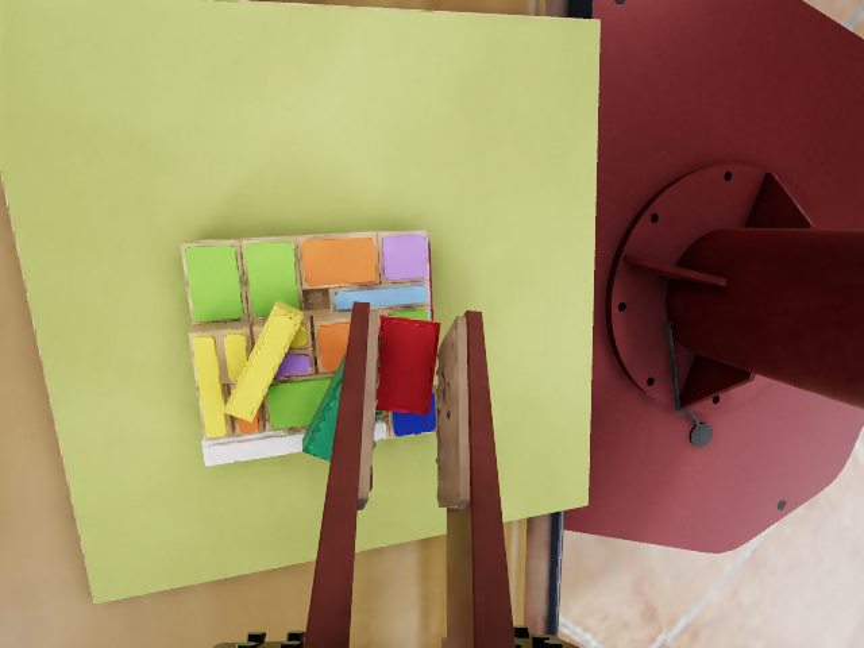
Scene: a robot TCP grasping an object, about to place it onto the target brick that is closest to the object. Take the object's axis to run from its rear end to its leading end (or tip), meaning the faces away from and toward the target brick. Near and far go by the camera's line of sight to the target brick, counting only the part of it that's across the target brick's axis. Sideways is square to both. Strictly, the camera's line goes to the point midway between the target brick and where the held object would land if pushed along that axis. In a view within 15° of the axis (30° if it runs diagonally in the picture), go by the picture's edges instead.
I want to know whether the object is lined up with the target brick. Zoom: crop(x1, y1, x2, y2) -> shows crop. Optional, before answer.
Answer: crop(210, 150, 630, 570)
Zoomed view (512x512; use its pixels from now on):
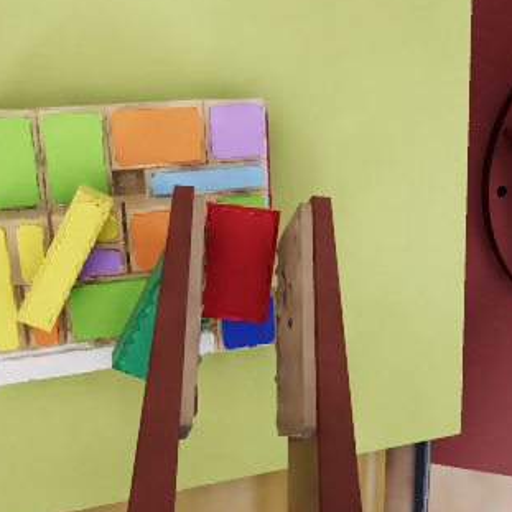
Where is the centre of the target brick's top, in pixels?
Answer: (174, 323)
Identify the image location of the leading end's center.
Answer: (232, 257)
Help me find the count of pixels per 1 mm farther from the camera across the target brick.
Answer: 4.1
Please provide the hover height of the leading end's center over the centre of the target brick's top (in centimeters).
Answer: 0.47 cm
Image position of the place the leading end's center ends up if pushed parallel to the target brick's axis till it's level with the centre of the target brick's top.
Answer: (228, 252)
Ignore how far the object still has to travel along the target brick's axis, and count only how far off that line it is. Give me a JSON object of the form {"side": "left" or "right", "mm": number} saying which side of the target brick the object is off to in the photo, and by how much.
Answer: {"side": "right", "mm": 18.0}
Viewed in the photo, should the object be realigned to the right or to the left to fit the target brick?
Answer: Left
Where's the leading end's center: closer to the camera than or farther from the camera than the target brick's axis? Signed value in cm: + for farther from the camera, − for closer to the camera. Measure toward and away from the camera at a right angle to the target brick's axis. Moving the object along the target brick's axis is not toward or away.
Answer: -1.01
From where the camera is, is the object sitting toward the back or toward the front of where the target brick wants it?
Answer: front
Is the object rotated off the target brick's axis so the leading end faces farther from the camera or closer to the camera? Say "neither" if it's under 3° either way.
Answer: Farther
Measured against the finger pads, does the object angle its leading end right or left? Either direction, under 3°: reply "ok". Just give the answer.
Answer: ok
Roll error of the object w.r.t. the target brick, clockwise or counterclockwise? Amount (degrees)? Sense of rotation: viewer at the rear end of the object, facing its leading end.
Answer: Counterclockwise, 19°
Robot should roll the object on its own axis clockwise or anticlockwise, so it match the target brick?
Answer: clockwise
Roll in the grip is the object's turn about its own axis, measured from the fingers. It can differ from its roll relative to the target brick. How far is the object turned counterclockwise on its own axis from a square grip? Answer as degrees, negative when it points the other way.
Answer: -2
